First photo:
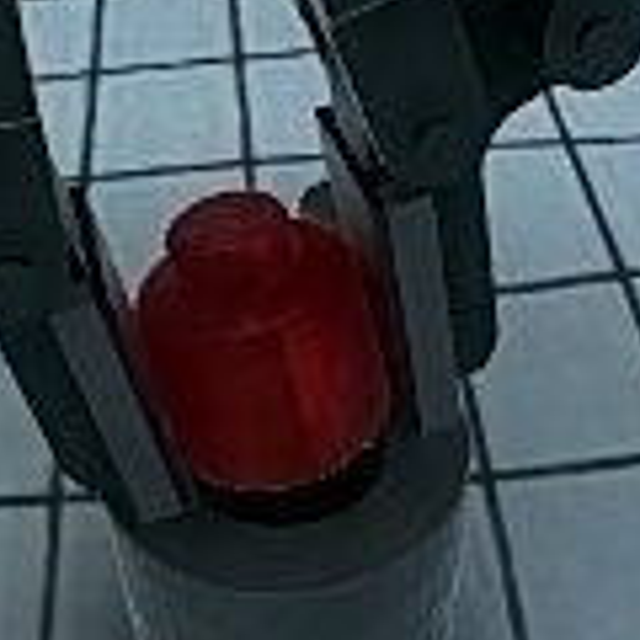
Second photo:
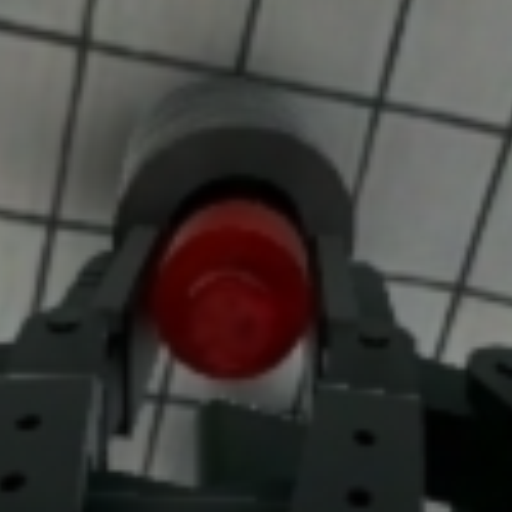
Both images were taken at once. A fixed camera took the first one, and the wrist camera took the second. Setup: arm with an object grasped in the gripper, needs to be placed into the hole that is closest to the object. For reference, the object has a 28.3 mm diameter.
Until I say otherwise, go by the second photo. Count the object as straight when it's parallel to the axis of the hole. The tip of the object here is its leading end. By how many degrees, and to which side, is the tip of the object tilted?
6.1° to the right

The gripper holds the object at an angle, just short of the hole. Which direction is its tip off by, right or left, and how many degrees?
Right, 6.1 degrees

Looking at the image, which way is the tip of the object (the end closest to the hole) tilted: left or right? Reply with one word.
right

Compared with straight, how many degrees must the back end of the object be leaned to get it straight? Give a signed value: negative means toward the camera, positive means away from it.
+11.4°

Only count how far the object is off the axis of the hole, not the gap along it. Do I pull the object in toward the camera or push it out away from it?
Pull it in toward the camera, 2.6 mm.

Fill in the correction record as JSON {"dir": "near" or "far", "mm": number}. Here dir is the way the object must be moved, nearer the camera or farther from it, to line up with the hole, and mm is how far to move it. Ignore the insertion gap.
{"dir": "near", "mm": 2.6}
